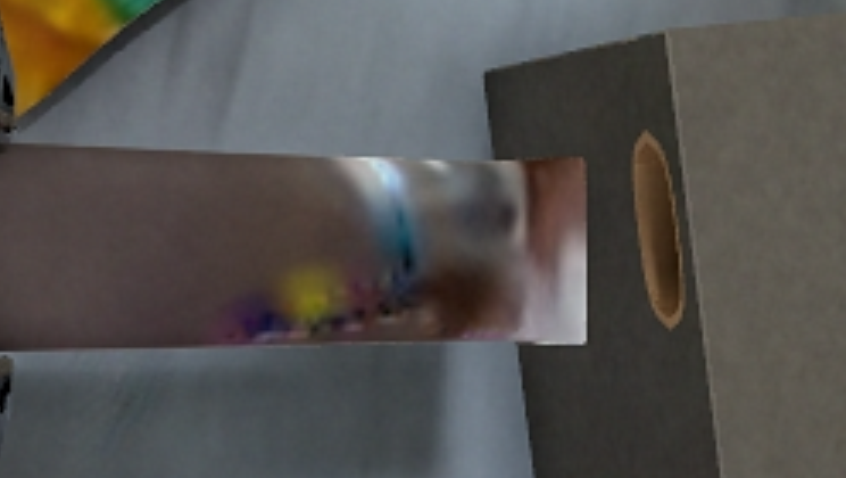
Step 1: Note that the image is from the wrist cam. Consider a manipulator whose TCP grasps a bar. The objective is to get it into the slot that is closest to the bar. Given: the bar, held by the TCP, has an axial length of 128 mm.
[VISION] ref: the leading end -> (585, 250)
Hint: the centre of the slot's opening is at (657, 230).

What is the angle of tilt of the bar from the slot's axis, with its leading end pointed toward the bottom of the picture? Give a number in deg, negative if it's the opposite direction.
7

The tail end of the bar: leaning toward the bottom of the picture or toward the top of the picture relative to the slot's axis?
Up
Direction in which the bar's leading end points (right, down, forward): [0.78, 0.03, 0.62]

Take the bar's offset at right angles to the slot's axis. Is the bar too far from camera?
No

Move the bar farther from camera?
Yes

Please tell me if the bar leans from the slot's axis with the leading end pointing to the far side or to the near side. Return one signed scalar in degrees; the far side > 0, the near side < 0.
10

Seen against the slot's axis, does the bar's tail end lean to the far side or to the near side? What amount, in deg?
10 degrees to the near side
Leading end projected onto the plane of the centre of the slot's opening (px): (712, 231)
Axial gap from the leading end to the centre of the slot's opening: 17.6 mm
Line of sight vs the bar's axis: 55 degrees
